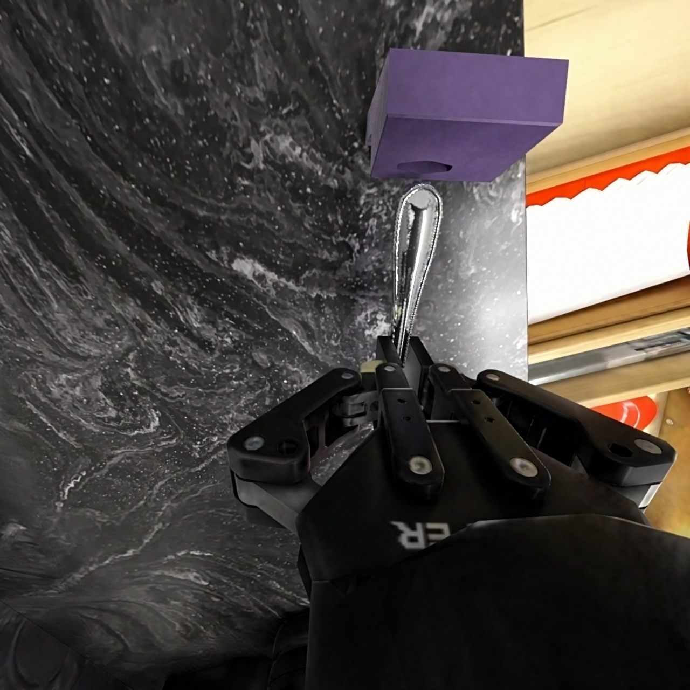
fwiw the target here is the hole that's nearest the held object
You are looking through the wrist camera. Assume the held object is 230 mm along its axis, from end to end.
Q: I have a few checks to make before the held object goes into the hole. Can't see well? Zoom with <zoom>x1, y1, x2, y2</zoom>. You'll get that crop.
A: <zoom>350, 150, 560, 360</zoom>
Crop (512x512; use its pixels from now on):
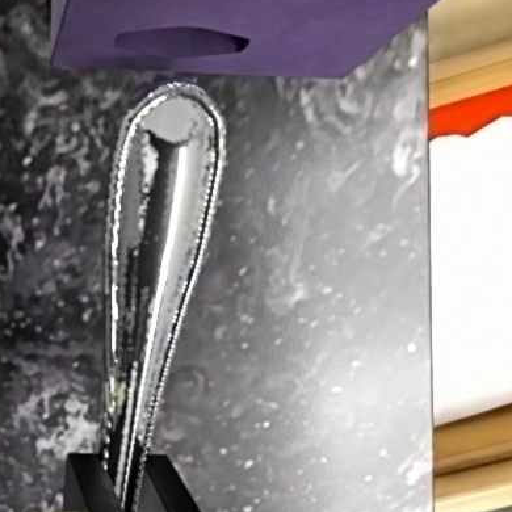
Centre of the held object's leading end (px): (178, 78)
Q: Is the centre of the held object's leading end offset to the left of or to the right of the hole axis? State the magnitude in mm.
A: Left, 0.1 mm
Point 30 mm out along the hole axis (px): (171, 229)
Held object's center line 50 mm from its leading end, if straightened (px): (162, 382)
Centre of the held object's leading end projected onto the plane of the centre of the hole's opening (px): (180, 42)
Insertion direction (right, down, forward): [0.03, -0.99, -0.11]
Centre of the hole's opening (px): (181, 42)
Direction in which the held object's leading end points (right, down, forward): [0.02, -0.84, -0.54]
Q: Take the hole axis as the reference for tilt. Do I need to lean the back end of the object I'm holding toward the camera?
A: Yes.
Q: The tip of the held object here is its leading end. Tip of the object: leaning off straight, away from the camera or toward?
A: Toward
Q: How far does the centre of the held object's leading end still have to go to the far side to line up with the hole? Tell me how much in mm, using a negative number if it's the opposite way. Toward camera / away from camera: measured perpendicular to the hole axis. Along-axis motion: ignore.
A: 0.2
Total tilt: 26.5 degrees
